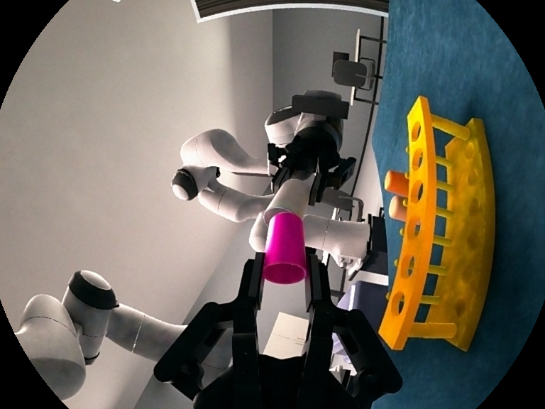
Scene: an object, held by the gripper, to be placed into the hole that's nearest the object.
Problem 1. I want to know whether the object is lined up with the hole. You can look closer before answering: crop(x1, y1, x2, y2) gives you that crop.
crop(220, 190, 330, 300)
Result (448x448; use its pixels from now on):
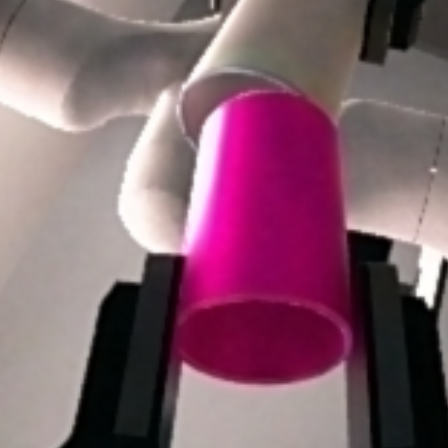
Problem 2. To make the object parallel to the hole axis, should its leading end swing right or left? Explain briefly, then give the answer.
Leading end at (271, 131)
50 mm back along its center line: (263, 334)
If it were straight, that would be at (190, 320)
The difference has a component of 72.1 px right
At about 5.6 px/mm, that's 72.1 / 5.6 = 12.9 mm
Its rear end leans asin(12.9 / 50) = 15° that way, so its leading end points left
Answer: right
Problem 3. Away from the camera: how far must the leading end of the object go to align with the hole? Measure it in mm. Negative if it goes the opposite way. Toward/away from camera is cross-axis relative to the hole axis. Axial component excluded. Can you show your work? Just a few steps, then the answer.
Leading end at (271, 131), hole at (251, 129)
Gap along the axis ≈ 3.8 mm
Pushed straight in, it lands at (276, 119)
Its miss has a component of 19.2 px towards the camera
Scale that way ≈ 3.07 px/mm
Offset = 19.2 / 3.07 = 6.3 mm
Answer: 6.3
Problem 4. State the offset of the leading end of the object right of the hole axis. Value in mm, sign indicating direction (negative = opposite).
4.3
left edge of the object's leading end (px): (210, 117)
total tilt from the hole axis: 15 deg
